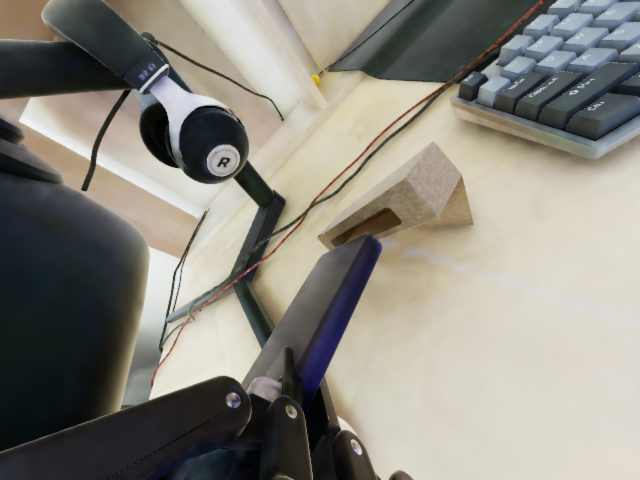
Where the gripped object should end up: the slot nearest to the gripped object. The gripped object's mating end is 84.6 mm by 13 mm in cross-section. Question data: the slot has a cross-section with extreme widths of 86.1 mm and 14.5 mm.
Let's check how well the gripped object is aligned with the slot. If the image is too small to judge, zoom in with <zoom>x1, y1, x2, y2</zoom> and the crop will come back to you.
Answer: <zoom>250, 170, 480, 400</zoom>
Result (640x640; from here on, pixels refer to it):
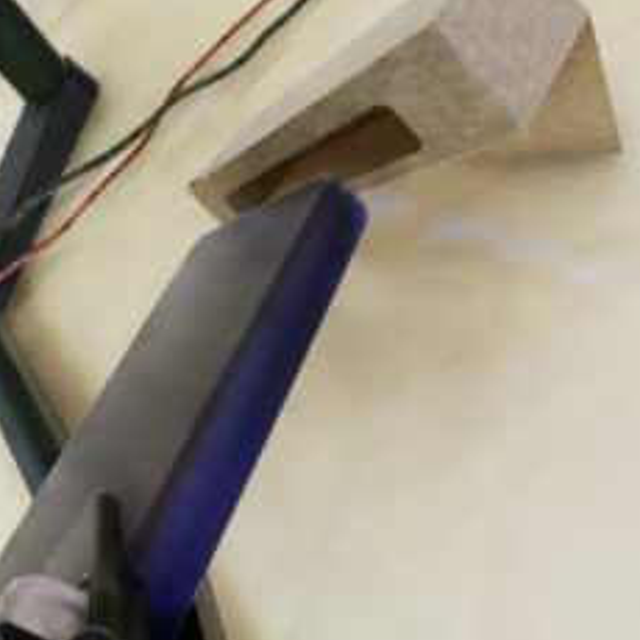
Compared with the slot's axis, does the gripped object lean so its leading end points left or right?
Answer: Left
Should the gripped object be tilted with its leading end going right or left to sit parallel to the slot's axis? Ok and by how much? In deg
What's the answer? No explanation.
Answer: 8° right
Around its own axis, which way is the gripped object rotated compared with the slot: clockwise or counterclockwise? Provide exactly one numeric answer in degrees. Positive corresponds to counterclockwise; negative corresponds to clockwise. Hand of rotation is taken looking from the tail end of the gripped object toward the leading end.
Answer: 1
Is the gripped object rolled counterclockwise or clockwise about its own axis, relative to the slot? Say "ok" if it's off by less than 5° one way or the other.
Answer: ok
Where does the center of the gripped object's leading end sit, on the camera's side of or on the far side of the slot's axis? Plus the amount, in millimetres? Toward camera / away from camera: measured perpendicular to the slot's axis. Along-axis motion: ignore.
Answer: 1.5 mm to the far side
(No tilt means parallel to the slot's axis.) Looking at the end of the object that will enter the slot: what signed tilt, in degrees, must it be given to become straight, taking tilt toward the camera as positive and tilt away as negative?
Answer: -3°
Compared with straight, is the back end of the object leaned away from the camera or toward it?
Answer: Away from the camera
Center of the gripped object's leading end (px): [268, 218]
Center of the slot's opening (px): [298, 176]
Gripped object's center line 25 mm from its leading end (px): [226, 293]
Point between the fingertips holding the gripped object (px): [123, 563]
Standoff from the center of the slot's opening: 16.2 mm
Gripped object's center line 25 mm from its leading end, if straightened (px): [216, 284]
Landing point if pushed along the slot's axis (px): [298, 180]
